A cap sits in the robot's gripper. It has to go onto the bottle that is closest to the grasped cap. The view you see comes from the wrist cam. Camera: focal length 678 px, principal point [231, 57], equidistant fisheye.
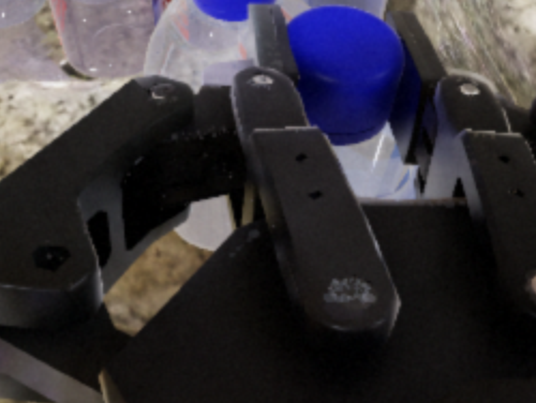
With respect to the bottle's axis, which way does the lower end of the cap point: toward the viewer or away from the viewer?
Toward
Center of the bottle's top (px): [377, 126]
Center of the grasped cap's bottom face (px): [331, 101]
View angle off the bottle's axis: 34.5°
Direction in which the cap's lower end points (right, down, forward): [-0.05, 0.74, 0.67]
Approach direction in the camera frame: [0.01, 0.62, 0.78]
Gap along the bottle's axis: 6.3 mm
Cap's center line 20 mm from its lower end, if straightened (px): [341, 50]
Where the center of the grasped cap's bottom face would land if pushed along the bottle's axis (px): [329, 115]
